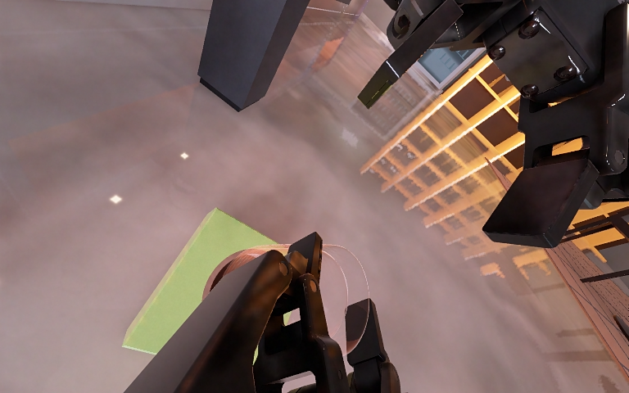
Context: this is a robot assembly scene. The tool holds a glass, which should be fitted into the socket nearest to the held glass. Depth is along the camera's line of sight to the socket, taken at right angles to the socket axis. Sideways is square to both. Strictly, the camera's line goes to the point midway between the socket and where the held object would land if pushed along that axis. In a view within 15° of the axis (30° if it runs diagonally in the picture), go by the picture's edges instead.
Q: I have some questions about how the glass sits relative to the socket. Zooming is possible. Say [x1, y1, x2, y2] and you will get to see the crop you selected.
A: [170, 183, 380, 393]
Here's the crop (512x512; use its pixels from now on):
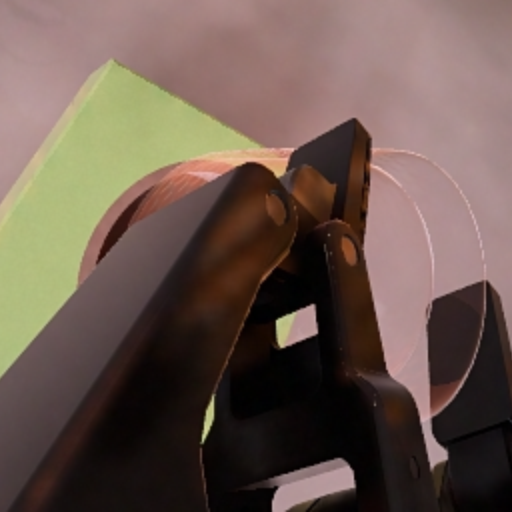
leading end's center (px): [223, 259]
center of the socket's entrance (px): [194, 268]
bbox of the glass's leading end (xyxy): [114, 152, 307, 384]
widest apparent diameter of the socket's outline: 214 px
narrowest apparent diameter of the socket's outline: 173 px
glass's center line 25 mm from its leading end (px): [261, 263]
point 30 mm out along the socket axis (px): [222, 279]
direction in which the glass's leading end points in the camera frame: [-0.68, 0.26, 0.69]
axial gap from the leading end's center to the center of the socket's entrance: 35.5 mm
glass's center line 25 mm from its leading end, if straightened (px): [253, 269]
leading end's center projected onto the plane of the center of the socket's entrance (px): [190, 249]
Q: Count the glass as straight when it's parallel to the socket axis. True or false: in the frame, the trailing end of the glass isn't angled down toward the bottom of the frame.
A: True
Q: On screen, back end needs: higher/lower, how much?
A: Lower, 6°
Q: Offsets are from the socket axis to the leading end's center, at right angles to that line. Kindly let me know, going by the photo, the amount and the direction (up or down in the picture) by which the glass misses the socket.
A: Up, 6.3 mm
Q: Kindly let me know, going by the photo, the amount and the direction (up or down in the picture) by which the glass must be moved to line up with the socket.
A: Down, 6.3 mm
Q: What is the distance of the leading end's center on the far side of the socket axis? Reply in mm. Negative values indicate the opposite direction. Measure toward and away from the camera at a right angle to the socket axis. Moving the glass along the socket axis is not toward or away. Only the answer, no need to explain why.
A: -5.2
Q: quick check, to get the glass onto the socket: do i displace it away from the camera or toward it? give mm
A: away from the camera, 5.2 mm
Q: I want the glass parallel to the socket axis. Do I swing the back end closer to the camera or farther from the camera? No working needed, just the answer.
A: closer
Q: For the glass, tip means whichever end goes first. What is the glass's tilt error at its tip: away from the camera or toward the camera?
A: The tip is off by 5° toward the camera.
